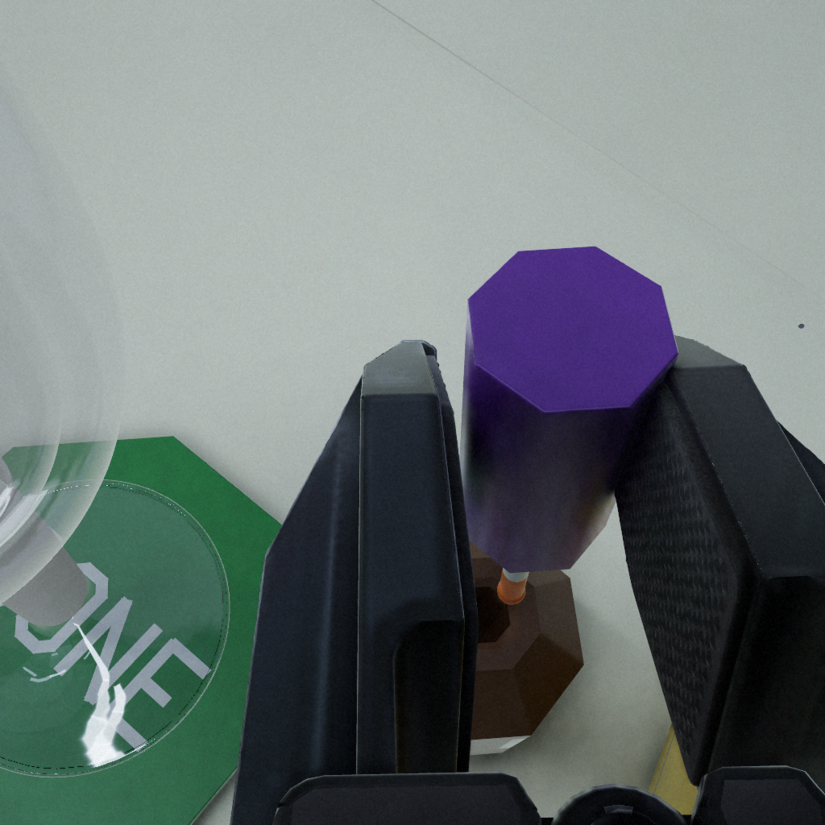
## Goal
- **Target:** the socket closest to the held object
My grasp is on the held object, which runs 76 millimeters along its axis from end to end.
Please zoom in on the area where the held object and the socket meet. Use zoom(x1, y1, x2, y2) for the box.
zoom(390, 520, 610, 740)
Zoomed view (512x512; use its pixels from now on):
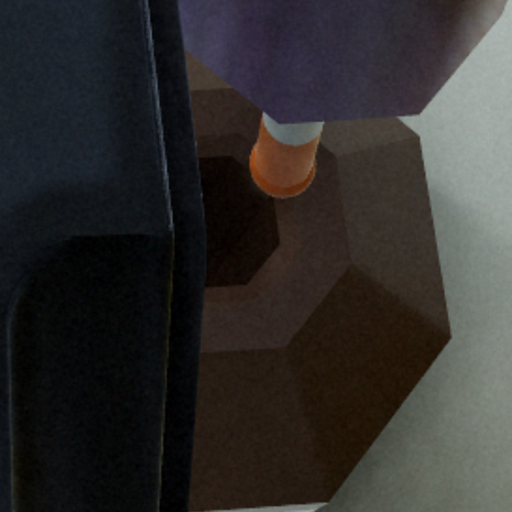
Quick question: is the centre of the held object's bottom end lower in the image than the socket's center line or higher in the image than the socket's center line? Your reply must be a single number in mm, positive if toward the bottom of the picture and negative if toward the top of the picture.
4.0
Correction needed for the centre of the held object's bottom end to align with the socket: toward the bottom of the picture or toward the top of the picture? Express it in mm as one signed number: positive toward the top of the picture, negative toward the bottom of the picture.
4.0
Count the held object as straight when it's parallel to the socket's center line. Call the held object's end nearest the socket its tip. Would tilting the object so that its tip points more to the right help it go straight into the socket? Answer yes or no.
no
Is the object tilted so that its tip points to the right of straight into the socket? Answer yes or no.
yes
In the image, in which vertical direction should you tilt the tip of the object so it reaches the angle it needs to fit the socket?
Up
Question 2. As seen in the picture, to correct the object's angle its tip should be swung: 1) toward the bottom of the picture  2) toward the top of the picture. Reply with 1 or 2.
2
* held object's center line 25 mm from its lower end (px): (310, 41)
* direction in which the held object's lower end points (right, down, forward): [0.02, 0.50, 0.87]
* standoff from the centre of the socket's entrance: 28.9 mm
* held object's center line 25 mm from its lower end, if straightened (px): (355, 65)
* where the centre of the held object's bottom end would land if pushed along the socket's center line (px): (217, 265)
